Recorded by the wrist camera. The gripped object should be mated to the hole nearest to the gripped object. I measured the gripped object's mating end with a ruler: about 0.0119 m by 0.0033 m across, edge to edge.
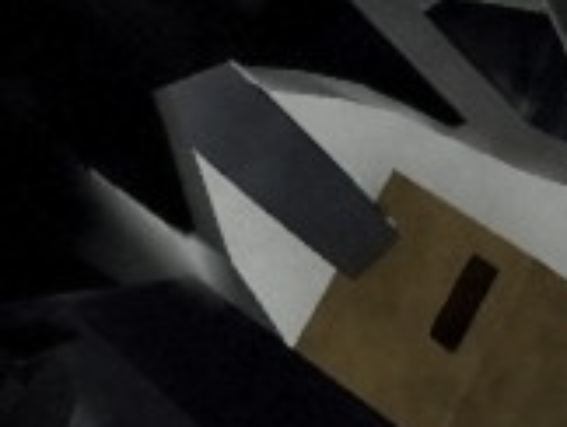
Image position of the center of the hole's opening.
x=463, y=302
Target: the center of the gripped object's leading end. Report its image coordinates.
x=373, y=252
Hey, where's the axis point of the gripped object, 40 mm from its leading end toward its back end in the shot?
x=208, y=101
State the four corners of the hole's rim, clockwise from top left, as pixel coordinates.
x=472, y=251, x=500, y=269, x=454, y=356, x=427, y=335
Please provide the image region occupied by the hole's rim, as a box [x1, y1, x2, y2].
[427, 251, 500, 356]
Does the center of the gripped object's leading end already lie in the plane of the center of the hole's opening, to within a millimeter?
No
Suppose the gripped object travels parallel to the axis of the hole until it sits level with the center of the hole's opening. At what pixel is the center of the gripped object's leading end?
x=420, y=281
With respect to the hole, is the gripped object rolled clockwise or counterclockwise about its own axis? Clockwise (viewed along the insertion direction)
Clockwise
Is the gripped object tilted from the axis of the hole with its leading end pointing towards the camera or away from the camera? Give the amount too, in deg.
Towards, 1.9 degrees
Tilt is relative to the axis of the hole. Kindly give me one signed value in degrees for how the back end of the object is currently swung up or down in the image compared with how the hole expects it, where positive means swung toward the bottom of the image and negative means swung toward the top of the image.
-7.5°
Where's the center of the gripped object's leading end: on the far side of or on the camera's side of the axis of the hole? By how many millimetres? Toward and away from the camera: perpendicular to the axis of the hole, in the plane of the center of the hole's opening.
Far side, 7.6 mm
